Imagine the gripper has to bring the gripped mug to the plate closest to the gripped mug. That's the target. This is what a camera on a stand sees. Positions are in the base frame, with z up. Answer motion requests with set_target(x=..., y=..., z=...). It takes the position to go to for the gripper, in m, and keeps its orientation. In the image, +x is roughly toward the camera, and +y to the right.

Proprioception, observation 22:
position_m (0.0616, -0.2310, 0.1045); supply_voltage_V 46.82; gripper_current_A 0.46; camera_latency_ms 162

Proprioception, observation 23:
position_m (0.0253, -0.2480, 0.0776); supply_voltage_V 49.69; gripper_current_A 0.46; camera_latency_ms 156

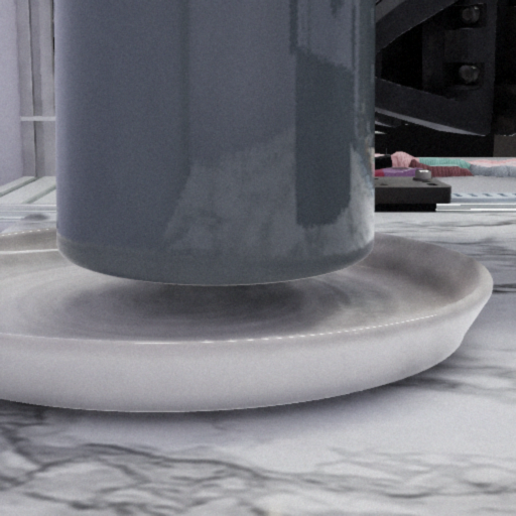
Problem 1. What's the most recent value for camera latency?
156 ms

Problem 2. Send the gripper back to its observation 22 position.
set_target(x=0.0616, y=-0.2310, z=0.1045)

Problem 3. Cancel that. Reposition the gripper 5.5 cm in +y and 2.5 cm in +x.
set_target(x=0.0503, y=-0.1930, z=0.0776)
